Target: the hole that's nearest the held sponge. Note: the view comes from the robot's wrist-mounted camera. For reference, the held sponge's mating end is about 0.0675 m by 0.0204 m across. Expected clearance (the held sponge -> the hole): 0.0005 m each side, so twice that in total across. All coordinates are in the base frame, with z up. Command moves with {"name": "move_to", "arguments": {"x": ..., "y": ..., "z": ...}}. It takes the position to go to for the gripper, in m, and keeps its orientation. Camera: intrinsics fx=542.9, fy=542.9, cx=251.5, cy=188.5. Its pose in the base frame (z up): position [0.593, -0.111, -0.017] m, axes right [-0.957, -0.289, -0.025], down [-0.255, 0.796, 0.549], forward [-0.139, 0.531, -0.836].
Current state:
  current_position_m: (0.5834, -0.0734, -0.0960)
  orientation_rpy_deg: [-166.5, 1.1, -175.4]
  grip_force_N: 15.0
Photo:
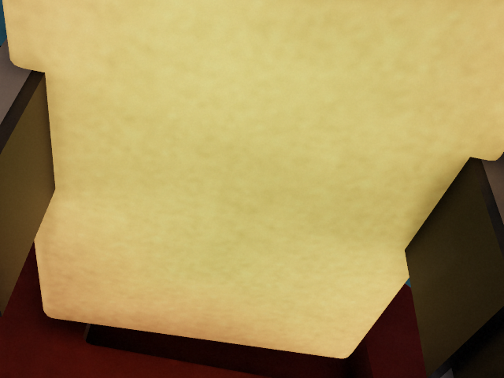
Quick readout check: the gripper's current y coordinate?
-0.0734 m
